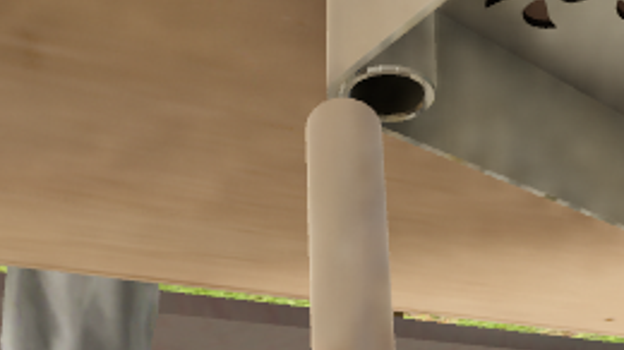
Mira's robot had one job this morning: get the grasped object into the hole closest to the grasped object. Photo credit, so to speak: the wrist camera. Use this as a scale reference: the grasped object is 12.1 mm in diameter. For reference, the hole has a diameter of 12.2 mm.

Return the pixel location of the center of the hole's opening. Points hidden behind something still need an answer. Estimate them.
(387, 97)
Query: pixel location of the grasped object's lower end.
(344, 129)
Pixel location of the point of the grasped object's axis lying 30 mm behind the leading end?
(350, 286)
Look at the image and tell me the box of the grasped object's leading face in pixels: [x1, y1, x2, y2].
[306, 96, 381, 160]
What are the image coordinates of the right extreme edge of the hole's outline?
(425, 96)
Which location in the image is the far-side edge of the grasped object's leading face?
(346, 160)
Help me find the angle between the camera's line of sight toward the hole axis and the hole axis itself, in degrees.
62°
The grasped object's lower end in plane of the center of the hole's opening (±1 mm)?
No
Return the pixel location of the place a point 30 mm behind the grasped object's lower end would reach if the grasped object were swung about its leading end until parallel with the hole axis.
(350, 319)
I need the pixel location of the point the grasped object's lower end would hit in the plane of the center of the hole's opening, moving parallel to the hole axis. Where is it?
(342, 80)
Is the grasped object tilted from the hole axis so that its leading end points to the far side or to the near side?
Far side
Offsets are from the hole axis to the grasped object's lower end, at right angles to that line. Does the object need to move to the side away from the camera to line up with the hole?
Yes
